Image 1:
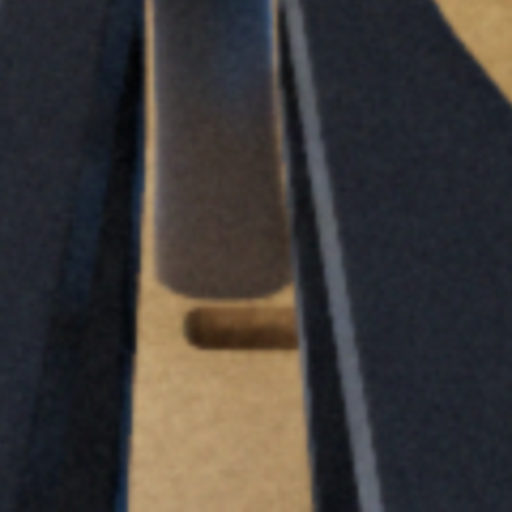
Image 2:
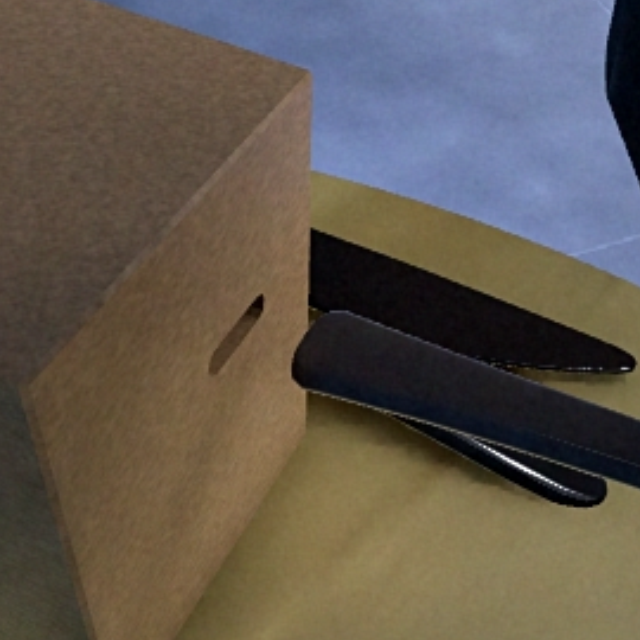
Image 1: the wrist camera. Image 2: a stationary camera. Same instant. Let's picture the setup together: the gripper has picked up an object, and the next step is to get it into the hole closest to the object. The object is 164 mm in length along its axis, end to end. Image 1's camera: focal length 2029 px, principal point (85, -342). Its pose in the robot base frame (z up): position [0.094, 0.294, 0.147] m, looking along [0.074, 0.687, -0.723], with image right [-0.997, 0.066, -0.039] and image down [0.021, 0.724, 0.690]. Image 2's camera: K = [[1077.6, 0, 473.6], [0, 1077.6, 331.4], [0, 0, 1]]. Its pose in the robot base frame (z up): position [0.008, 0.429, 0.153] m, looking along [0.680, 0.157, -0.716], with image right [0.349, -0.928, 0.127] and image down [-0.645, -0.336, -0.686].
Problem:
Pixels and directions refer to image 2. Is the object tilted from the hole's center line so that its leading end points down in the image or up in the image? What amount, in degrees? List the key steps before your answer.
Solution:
Leading end at (306, 343)
30 mm back along its center line: (519, 415)
If it were straight, that would be at (517, 422)
The difference has a component of 6.4 px up in the image
At about 7.83 px/mm, that's 6.4 / 7.83 = 0.8 mm
Its back end leans asin(0.8 / 30) = 2° that way, so its leading end points down in the image
=> 2° down

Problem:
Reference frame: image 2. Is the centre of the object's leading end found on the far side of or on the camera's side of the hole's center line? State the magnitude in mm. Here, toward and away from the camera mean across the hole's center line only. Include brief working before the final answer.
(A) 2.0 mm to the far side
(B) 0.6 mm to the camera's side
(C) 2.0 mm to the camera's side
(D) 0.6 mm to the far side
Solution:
Image 2: leading end at (306, 343), hole at (237, 334)
Image 1: leading end at (225, 281), hole at (256, 328)
Let g be the gap along the axis, d the offset away from image 2's camera, and s the offset downward in image 2
s ≈ -2.1 mm
In image 2 it looks 8.8 mm out along the axis: 0.94 g + 0.35 d = 8.8
In image 1 it looks -2.9 mm across the axis (right is positive): -0.64 d + 0.77 s = -2.9
Solving: g = 8.6 mm, d = 2.0 mm
=> A

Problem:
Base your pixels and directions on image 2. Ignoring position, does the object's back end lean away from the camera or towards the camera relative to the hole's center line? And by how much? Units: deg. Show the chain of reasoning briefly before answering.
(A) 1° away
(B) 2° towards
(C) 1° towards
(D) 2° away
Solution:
If it were straight, the object would be seen about 73° from end-on
It's seen about 71° from end-on
Its back end leans 73 - 71 = 2° towards the camera, so its leading end points away from the camera
=> B

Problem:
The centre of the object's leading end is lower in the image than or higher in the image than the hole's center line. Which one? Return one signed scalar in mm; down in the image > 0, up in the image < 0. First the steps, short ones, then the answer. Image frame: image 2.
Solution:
Leading end at (306, 343), hole at (237, 334)
Gap along the axis ≈ 8.6 mm
Pushed straight in, it lands at (248, 321)
Its miss has a component of 16.0 px up in the image
Scale that way ≈ 7.54 px/mm
Offset = 16.0 / 7.54 = 2.1 mm
=> -2.1
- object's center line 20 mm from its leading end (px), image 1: (222, 176)
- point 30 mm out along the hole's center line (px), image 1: (254, 160)
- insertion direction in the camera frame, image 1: [0.07, 0.72, 0.69]
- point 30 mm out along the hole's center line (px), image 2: (447, 413)
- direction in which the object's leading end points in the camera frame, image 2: [-0.93, -0.31, 0.19]
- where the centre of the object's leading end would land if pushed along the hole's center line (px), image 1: (227, 326)
